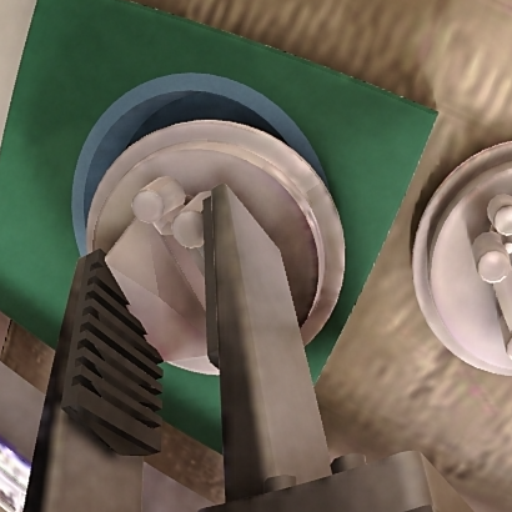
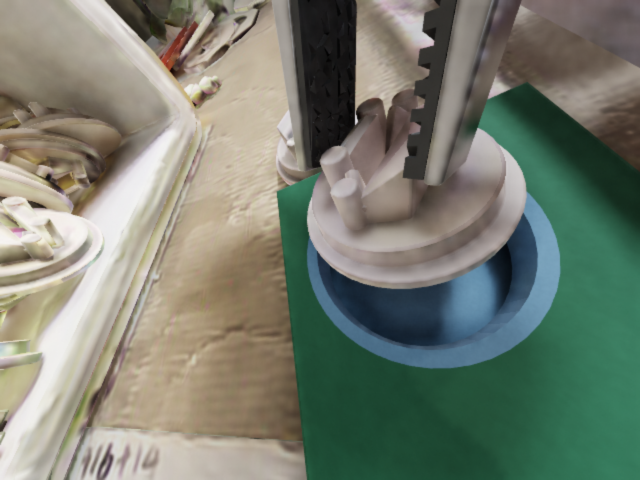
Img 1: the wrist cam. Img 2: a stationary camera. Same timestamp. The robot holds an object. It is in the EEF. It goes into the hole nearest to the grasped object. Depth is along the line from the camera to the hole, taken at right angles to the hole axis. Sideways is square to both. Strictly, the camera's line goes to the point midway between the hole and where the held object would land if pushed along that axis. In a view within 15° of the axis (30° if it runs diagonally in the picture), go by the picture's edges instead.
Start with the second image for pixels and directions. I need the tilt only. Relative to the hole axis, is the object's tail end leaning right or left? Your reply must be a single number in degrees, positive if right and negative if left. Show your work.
Leading end at (395, 199)
20 mm back along its center line: (386, 153)
If it were straight, that would be at (391, 161)
The difference has a component of 5.3 px left
At about 3.75 px/mm, that's 5.3 / 3.75 = 1.4 mm
Its tail end leans asin(1.4 / 20) = 4° that way, so its leading end points right
Answer: -4

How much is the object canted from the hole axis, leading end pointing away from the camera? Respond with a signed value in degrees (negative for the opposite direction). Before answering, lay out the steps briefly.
Leading end at (395, 199)
20 mm back along its center line: (386, 153)
If it were straight, that would be at (391, 161)
The difference has a component of 9.1 px away from the camera
At about 2.73 px/mm, that's 9.1 / 2.73 = 3.3 mm
Its tail end leans asin(3.3 / 20) = 9° that way, so its leading end points towards the camera
Answer: -9

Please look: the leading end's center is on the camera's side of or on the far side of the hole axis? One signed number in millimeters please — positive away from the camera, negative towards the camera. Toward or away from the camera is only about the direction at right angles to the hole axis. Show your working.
The second image: leading end at (395, 199), hole at (406, 240)
The first image: leading end at (212, 252), hole at (187, 222)
Let g be the gap along the axis, d the offset away from the second image's camera, and s the offset to the right in the second image
s ≈ -3.3 mm
In the second image it looks 14.8 mm out along the axis: 0.37 g + 0.93 d + 0.05 s = 14.8
In the first image it looks -2.7 mm out along the axis: 0.49 g - 0.39 d + 0.78 s = -2.7
Solving: g = 9.5 mm, d = 12.3 mm
Answer: 12.3
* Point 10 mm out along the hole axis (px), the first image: (170, 229)
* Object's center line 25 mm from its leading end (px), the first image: (183, 286)
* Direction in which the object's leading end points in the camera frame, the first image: [0.24, -0.20, 0.95]
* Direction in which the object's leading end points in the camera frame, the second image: [0.40, 0.52, 0.75]
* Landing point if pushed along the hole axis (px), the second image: (396, 212)
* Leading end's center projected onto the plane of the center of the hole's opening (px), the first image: (226, 243)
